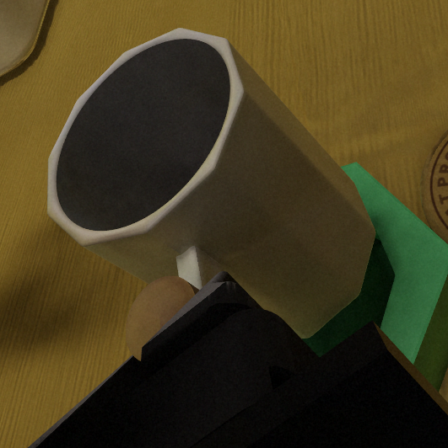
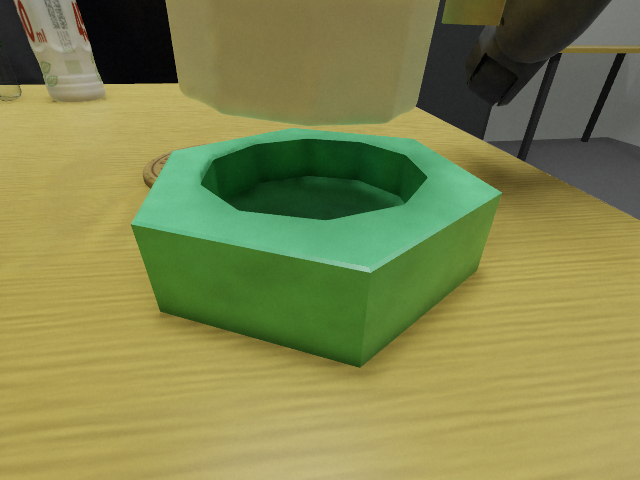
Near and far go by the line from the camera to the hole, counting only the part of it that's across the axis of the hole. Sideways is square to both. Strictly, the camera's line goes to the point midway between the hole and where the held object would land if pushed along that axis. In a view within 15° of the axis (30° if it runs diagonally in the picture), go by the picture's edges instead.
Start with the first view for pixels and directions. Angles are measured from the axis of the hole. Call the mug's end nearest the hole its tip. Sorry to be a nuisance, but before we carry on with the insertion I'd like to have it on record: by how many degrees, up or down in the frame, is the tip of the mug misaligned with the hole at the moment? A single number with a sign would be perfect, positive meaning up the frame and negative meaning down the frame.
+4°
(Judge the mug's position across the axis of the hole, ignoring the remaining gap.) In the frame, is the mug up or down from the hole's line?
It's up from the line in the frame.
